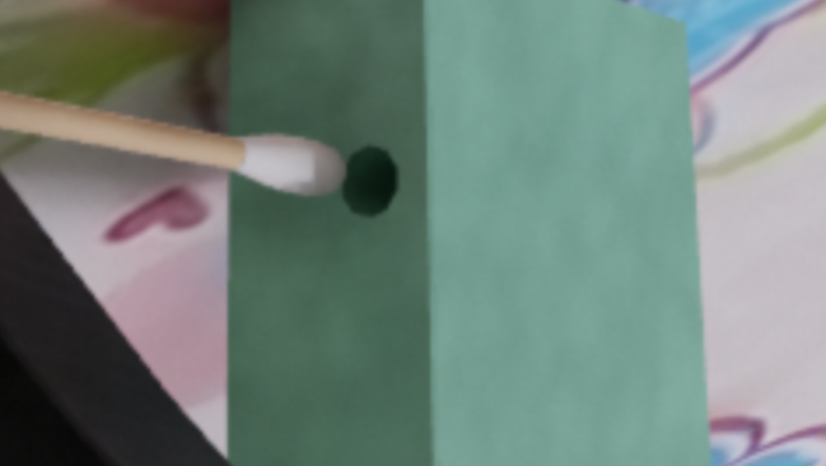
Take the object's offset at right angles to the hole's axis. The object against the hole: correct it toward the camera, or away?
toward the camera
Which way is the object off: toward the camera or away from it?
Away from the camera, 2.8 mm.
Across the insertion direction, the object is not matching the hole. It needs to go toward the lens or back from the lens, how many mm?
Toward the lens, 2.8 mm.
